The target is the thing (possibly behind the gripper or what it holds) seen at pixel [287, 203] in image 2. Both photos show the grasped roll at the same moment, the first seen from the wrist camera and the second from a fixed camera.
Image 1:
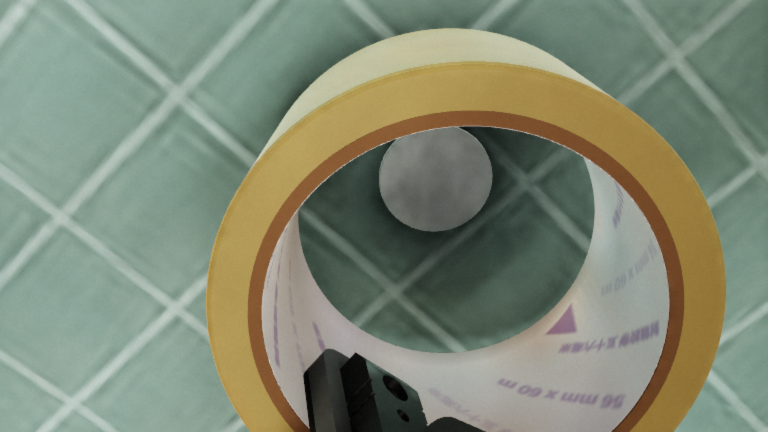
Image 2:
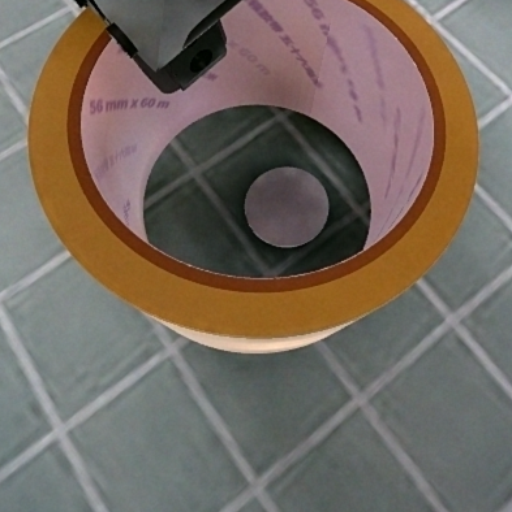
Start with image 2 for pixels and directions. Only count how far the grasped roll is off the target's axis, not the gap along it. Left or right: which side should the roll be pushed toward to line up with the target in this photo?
right
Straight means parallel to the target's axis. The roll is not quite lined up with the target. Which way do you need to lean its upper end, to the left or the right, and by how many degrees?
To the left, 5°
